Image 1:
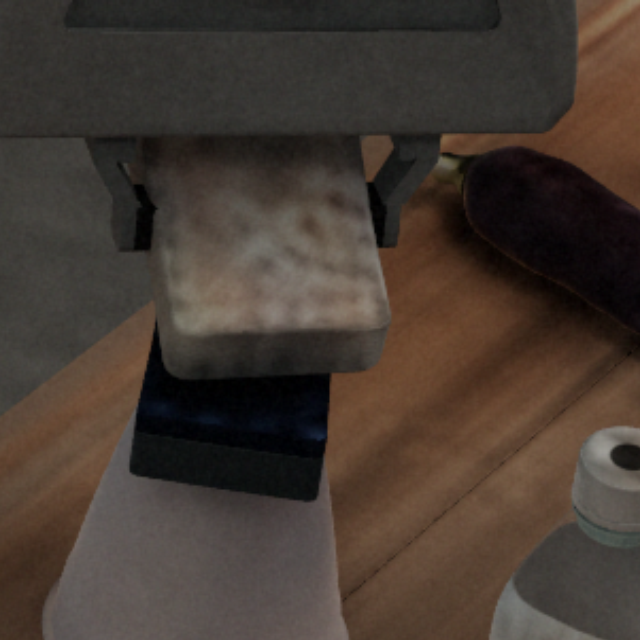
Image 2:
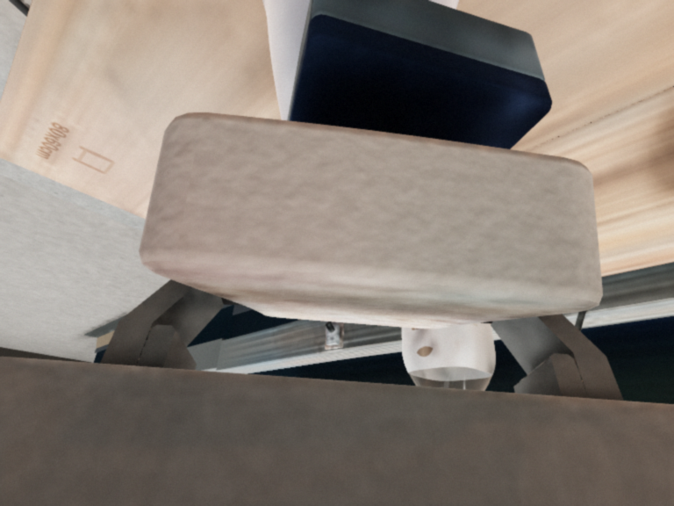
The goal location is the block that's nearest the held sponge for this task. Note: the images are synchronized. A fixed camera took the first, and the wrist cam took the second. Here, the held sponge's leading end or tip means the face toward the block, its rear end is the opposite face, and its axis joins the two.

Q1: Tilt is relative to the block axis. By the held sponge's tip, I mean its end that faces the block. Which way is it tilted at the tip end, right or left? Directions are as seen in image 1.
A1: left
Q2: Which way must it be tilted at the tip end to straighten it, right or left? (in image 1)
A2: right
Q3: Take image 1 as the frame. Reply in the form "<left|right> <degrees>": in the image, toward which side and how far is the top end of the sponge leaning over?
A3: right 3
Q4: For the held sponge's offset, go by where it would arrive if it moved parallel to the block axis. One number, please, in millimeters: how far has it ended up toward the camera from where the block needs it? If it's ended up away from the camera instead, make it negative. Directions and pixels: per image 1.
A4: -18.0 mm
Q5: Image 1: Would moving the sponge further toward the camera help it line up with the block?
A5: Yes
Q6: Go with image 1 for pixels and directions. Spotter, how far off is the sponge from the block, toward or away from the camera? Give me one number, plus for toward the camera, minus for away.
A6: -18.0 mm
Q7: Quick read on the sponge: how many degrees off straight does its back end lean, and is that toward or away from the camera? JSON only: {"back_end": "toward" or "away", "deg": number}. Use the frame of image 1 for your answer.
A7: {"back_end": "toward", "deg": 14}
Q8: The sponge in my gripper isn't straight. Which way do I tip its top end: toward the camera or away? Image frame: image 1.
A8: Away from the camera.
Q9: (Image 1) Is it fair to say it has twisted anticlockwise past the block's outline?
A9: Yes
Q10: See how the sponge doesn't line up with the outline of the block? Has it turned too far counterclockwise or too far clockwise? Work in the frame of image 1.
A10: counterclockwise
